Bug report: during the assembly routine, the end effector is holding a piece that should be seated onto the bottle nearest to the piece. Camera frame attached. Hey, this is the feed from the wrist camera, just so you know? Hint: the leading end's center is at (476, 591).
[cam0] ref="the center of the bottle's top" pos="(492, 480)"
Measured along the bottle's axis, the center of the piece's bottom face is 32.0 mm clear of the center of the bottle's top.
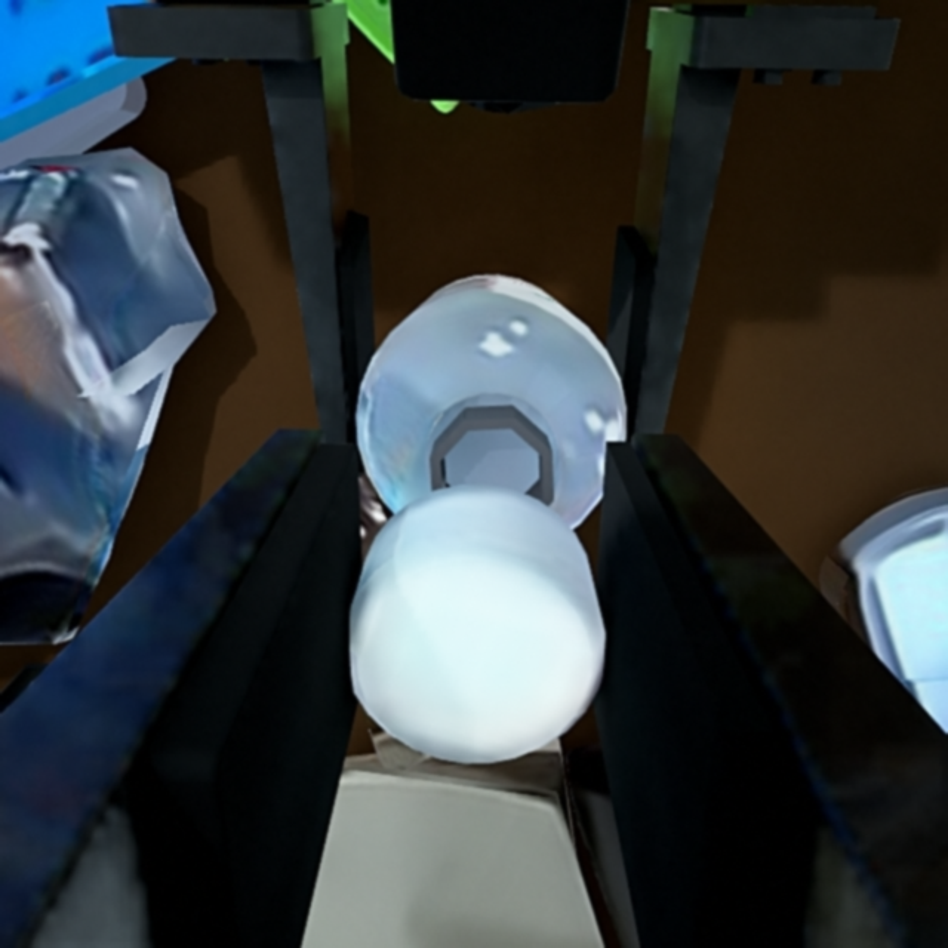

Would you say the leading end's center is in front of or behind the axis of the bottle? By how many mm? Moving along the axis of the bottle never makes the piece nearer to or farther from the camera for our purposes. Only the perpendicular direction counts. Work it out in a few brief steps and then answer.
Leading end at (476, 591), bottle at (492, 480)
Gap along the axis ≈ 32.0 mm
Pushed straight on, it lands at (478, 494)
Its miss has a component of 14.7 px away from the viewer
Scale that way ≈ 7.32 px/mm
Offset = 14.7 / 7.32 = 2.0 mm
Answer: 2.0 mm behind
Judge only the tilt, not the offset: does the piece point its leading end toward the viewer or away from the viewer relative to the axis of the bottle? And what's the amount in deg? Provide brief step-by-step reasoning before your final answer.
If it were straight, the piece would be seen about 23° from end-on
It's seen about 28° from end-on
Its rear end leans 28 - 23 = 5° away from the viewer, so its leading end points toward the viewer
Answer: 5° toward
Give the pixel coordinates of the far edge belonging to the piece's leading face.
(477, 690)
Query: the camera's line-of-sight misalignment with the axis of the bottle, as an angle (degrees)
16
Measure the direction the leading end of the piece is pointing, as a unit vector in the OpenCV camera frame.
[0.02, -0.34, 0.94]
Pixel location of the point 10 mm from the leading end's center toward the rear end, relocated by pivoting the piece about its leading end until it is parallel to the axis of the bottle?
(475, 638)
